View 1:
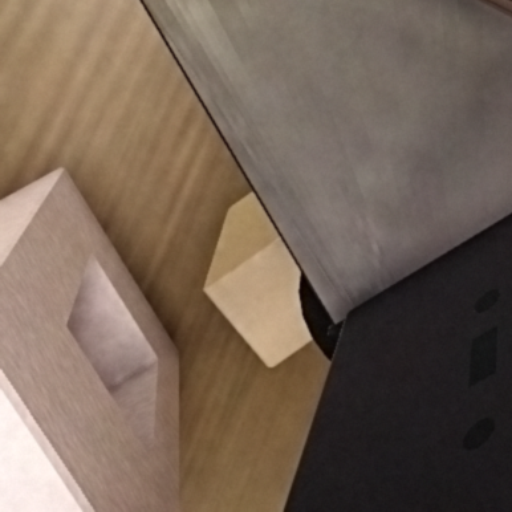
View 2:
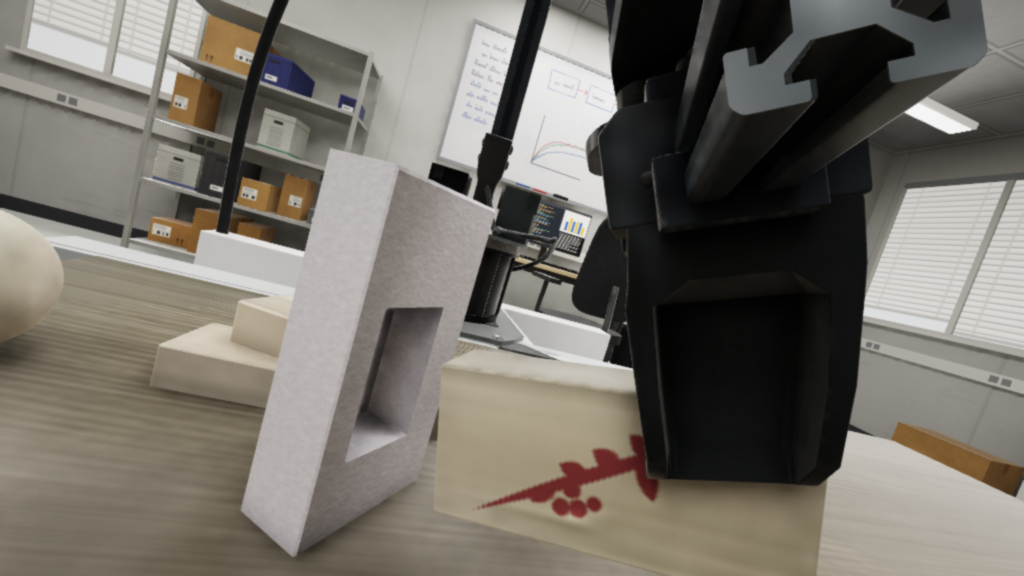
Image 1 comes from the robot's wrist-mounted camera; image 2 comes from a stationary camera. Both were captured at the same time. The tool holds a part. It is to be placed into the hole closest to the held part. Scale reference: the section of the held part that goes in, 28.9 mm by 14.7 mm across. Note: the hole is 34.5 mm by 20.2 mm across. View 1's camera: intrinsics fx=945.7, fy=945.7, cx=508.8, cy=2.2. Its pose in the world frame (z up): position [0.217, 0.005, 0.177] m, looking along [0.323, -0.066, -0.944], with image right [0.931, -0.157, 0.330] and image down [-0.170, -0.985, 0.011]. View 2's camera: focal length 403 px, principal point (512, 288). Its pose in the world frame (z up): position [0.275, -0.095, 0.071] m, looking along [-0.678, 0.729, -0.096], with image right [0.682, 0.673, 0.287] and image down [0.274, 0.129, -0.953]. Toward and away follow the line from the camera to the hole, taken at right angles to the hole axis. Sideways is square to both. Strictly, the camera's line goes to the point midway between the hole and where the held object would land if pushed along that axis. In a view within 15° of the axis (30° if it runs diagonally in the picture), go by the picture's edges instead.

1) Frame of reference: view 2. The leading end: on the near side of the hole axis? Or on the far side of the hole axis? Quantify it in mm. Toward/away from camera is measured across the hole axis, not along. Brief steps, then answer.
View 2: leading end at (453, 424), hole at (398, 379)
View 1: leading end at (246, 282), hole at (118, 344)
Let g be the gap along the axis, d the offset away from view 2's camera, and s the offset downward in view 2
s ≈ 2.9 mm
In view 2 it looks 14.4 mm out along the axis: 0.84 g + 0.55 d - 0.01 s = 14.4
In view 1 it looks 2.1 mm across the axis (down is positive): -0.98 d + 0.2 s = 2.1
Solving: g = 18.2 mm, d = -1.6 mm
Answer: Near side, 1.6 mm
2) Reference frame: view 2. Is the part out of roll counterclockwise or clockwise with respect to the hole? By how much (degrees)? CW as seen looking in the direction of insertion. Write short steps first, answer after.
Across its leading end, its midline runs from (449, 493) to (457, 355)
Matched to the hole, that would run from (448, 494) to (459, 354)
So it's rolled about 3° counterclockwise
Answer: Counterclockwise, 3°
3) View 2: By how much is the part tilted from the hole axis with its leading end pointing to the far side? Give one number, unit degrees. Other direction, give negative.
0
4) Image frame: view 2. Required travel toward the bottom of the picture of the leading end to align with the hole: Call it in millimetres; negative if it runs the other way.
-2.9
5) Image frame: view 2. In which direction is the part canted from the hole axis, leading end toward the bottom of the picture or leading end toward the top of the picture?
Down
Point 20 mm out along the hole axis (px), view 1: (249, 264)
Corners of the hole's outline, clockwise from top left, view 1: (91, 251), (158, 358), (152, 460), (66, 325)
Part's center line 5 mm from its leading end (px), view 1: (275, 263)
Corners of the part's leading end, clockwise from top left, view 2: (440, 363), (472, 348), (464, 475), (432, 513)
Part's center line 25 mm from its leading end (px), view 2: (575, 449)
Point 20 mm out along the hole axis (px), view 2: (469, 416)
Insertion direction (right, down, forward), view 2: [-0.86, -0.30, 0.41]
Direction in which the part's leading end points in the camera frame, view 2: [-0.95, -0.08, 0.30]
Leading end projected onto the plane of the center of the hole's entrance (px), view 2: (387, 388)
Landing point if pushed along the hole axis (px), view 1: (129, 355)
